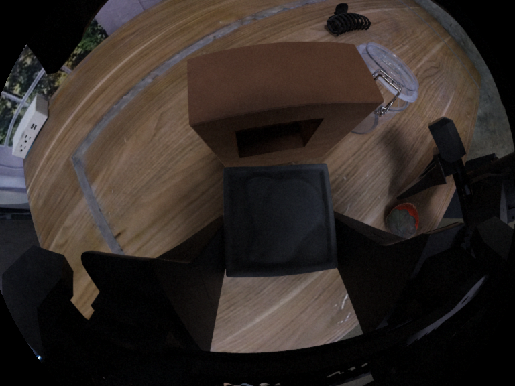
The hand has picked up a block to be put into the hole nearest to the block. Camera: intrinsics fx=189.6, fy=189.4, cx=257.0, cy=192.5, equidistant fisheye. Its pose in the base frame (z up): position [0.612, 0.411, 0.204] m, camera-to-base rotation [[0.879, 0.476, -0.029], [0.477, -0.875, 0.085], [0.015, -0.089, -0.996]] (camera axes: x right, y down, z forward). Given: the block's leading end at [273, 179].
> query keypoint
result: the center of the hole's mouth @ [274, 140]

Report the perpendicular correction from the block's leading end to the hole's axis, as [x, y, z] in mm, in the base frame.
[5.6, 4.5, -3.9]

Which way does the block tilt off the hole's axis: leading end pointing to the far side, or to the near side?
Far side

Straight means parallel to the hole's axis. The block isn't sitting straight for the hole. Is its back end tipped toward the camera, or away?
Toward

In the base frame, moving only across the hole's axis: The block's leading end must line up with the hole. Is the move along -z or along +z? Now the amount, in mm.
-z, 3.9 mm

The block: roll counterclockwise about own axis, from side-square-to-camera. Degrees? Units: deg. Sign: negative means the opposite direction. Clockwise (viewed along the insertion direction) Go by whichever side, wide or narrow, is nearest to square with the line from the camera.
-4.9

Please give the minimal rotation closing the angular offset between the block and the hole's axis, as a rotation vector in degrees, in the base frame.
[7, 6, 8]

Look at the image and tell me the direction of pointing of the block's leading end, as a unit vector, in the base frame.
[-0.51, 0.85, -0.16]

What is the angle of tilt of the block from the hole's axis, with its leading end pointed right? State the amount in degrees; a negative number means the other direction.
6.4

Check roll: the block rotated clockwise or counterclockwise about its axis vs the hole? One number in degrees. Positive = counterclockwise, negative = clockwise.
-1.4
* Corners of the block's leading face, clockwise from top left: [222, 165], [327, 161], [305, 189], [236, 192]
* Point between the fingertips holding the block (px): [273, 220]
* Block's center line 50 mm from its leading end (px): [278, 259]
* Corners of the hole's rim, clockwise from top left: [228, 132], [324, 117], [304, 147], [239, 158]
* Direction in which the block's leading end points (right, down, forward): [-0.05, -0.97, 0.25]

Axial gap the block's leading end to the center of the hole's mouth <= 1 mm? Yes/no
No
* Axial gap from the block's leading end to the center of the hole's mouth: 27.3 mm
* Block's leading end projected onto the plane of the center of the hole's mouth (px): [265, 140]
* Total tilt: 12.1°
